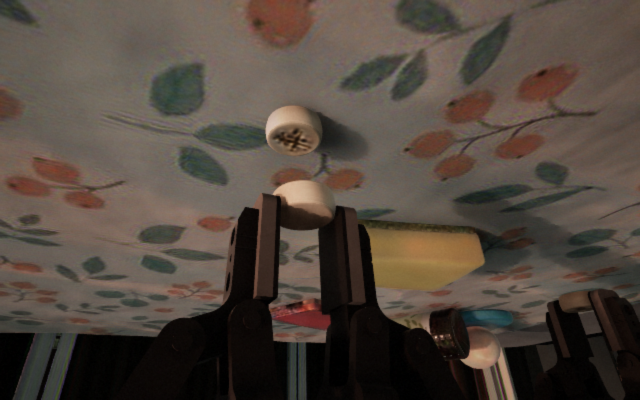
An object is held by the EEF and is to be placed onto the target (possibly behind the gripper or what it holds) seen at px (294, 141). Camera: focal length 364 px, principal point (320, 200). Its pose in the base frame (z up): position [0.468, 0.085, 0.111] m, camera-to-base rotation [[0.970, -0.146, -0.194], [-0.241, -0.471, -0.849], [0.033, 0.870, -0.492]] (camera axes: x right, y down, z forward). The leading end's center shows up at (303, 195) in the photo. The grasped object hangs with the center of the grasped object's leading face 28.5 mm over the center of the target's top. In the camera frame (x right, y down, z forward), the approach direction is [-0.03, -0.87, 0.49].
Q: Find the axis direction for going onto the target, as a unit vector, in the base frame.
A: [0.00, 0.00, -1.00]
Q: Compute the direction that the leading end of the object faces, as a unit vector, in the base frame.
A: [-0.02, 0.00, -1.00]
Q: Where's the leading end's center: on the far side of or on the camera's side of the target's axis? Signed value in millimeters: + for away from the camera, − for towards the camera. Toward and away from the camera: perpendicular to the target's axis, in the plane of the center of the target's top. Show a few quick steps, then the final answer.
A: Leading end at (303, 195), target at (294, 141)
Gap along the axis ≈ 28.5 mm
Pushed straight on, it lands at (302, 138)
Its miss has a component of 2.7 px towards the camera
Scale that way ≈ 1.47 px/mm
Offset = 2.7 / 1.47 = 1.8 mm
Final answer: -1.8
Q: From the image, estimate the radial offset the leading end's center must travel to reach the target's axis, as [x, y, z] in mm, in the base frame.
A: [-3.9, -0.7, 0.0]
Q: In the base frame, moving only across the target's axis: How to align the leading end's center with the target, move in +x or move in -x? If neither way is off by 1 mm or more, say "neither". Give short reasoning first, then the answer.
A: Move right ≈ -3.5 mm, along [0.96, -0.29, 0.00]
Move away from the camera ≈ 1.8 mm, along [-0.29, -0.96, 0.00]
x: -3.5 × 0.96 + 1.8 × -0.29 = -3.9 mm
Final answer: -x
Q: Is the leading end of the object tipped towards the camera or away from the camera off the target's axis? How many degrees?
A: 1 deg away
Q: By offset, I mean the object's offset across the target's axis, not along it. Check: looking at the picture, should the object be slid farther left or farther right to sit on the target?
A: Farther left
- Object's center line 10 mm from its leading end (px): (303, 218)
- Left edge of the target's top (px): (266, 140)
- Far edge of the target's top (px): (294, 157)
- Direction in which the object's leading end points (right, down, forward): [-0.05, -0.87, 0.50]
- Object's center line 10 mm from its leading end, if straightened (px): (303, 218)
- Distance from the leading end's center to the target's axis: 3.9 mm
